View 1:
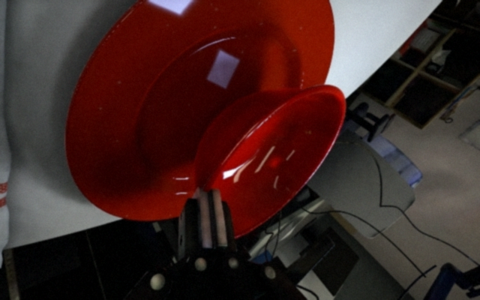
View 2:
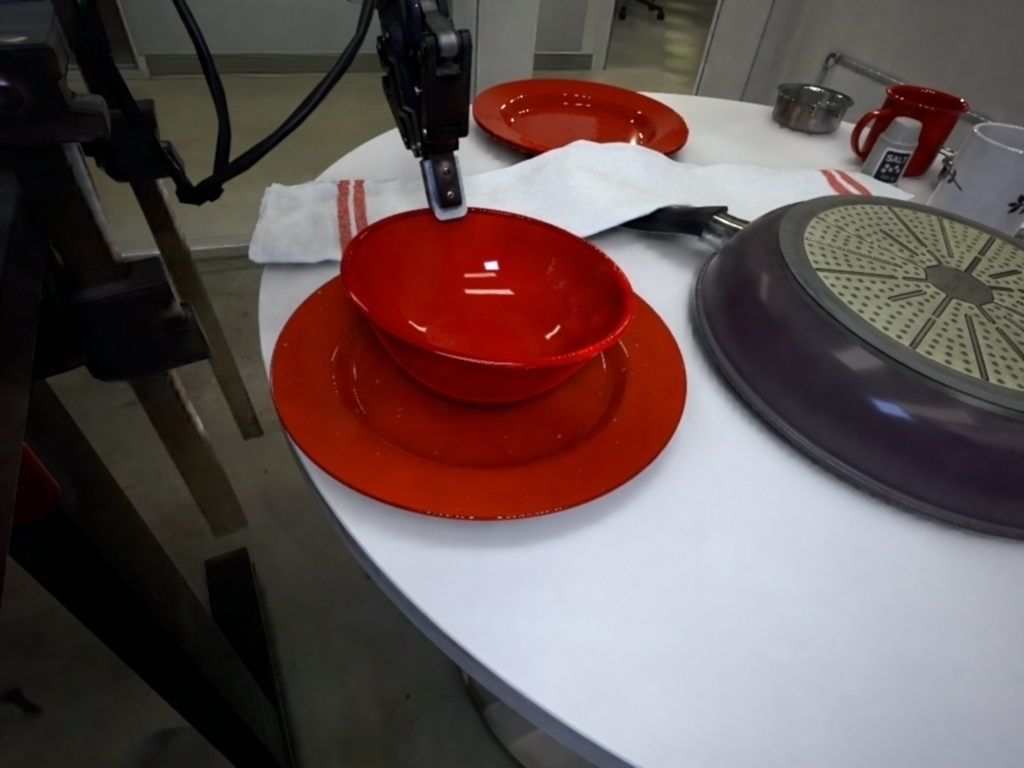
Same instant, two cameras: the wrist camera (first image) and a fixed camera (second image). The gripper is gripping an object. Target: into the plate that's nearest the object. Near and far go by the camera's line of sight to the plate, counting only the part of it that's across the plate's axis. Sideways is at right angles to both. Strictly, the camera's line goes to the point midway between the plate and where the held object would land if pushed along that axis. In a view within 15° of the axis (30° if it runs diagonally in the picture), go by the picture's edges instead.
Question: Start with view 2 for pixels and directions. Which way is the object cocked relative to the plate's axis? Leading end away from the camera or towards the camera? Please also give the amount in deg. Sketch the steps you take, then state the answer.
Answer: Leading end at [479, 349]
50 mm back along its center line: [490, 280]
If it were straight, that would be at [483, 281]
The difference has a component of 2.3 px away from the camera
At about 1.0 px/mm, that's 2.3 / 1.0 = 2.3 mm
Its rear end leans asin(2.3 / 50) = 3° that way, so its leading end points towards the camera
Final answer: towards, 3°
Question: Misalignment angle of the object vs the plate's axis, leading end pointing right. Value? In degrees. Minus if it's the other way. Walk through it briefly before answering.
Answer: Leading end at [479, 349]
50 mm back along its center line: [490, 280]
If it were straight, that would be at [483, 281]
The difference has a component of 7.5 px right
At about 1.79 px/mm, that's 7.5 / 1.79 = 4.2 mm
Its rear end leans asin(4.2 / 50) = 5° that way, so its leading end points left
Final answer: -5
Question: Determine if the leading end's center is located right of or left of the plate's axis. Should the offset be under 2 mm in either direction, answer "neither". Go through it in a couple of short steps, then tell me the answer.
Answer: Leading end at [479, 349], plate at [482, 345]
Gap along the axis ≈ 4.9 mm
Pushed straight in, it lands at [479, 355]
Its miss has a component of 2.3 px left
Scale that way ≈ 1.59 px/mm
Offset = 2.3 / 1.59 = 1.4 mm
Final answer: neither
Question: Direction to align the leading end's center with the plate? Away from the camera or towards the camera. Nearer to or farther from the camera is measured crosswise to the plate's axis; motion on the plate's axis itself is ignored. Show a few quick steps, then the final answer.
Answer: View 2: leading end at [479, 349], plate at [482, 345]
View 1: leading end at [240, 140], plate at [233, 133]
Let g be the gap along the axis, d the offset away from view 2's camera, and s the offset to the right in view 2
s ≈ -1.5 mm
In view 2 it looks -2.6 mm out along the axis: 0.77 g + 0.64 d = -2.6
In view 1 it looks 9.4 mm out along the axis: 0.84 g - 0.53 d - 0.13 s = 9.4
Solving: g = 4.8 mm, d = -9.8 mm
Final answer: away
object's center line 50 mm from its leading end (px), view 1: [275, 172]
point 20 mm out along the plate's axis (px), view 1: [245, 147]
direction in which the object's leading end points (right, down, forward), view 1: [-0.61, -0.59, 0.53]
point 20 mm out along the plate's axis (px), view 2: [483, 320]
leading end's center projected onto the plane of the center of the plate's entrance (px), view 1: [237, 136]
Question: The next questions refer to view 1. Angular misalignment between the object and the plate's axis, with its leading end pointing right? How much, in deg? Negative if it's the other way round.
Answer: -4
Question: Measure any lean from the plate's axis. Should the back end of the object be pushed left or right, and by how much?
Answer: Left, 4°
